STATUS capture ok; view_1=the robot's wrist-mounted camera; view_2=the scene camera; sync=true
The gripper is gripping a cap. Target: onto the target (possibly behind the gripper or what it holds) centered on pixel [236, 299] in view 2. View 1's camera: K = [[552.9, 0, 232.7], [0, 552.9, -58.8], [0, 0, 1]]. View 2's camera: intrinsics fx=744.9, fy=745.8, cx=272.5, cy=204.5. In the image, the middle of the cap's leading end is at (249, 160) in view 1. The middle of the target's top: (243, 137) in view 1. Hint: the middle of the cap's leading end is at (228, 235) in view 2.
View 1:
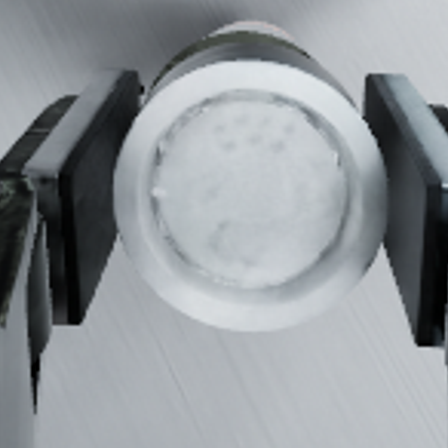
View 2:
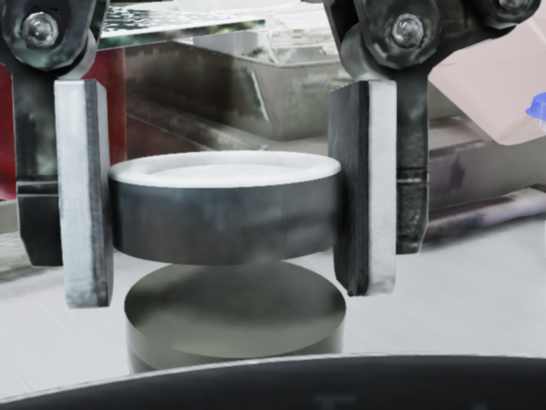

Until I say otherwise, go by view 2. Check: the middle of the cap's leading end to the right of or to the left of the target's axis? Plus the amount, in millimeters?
left, 1.7 mm
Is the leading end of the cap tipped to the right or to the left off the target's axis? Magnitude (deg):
right, 3 degrees
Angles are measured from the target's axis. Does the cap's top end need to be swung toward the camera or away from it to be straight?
The top end needs to be swung toward the camera.
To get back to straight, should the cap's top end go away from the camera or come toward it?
Toward
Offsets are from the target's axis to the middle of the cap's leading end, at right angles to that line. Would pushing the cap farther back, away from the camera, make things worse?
Yes
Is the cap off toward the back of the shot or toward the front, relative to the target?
Toward the back
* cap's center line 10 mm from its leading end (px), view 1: (248, 190)
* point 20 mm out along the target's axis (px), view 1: (237, 167)
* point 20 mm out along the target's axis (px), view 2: (238, 196)
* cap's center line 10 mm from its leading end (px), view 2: (226, 180)
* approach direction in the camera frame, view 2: [-0.04, 0.94, 0.34]
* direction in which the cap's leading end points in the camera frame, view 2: [0.02, 0.98, 0.19]
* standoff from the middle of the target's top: 12.4 mm
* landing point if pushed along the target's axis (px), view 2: (226, 297)
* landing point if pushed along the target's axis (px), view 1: (251, 142)
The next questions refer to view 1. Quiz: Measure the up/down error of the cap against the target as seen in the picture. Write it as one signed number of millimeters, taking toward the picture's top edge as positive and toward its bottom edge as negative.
-0.9 mm
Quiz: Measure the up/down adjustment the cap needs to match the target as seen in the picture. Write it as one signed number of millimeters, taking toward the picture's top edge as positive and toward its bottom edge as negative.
+0.9 mm
